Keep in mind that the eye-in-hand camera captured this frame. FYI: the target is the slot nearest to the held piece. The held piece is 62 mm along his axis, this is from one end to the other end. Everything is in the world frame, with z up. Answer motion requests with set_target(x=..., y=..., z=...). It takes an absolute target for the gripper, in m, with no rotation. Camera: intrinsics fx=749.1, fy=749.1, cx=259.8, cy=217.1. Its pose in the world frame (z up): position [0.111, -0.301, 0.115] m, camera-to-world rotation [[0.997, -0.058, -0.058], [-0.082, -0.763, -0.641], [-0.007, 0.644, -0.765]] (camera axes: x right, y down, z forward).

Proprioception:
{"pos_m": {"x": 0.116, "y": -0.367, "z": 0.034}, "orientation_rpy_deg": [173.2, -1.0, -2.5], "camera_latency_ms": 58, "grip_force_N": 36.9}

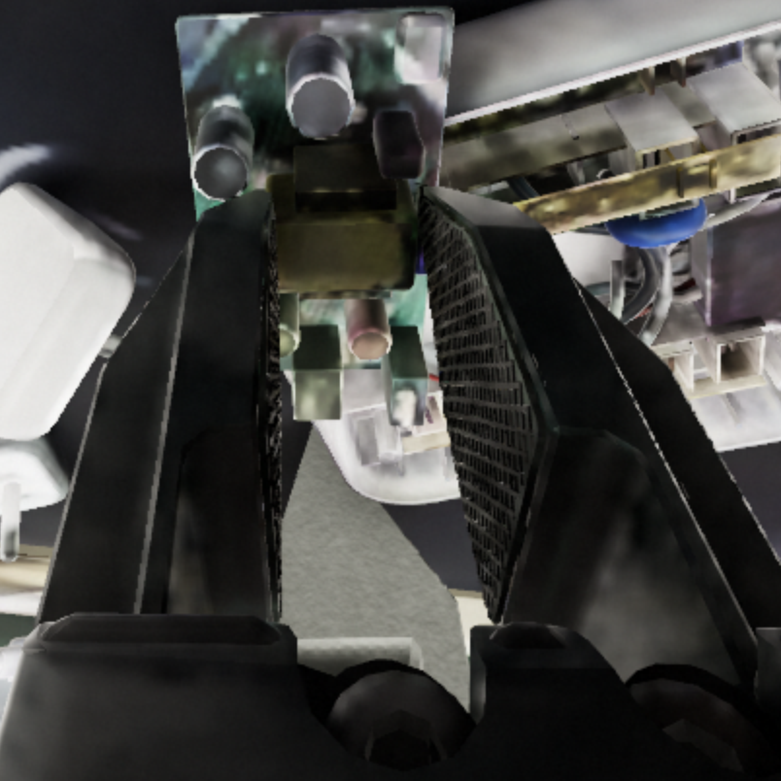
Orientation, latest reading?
[173.2, -1.0, -2.5]
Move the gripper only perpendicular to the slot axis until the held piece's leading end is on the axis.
set_target(x=0.115, y=-0.367, z=0.056)
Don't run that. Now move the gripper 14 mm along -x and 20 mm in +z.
set_target(x=0.102, y=-0.367, z=0.054)
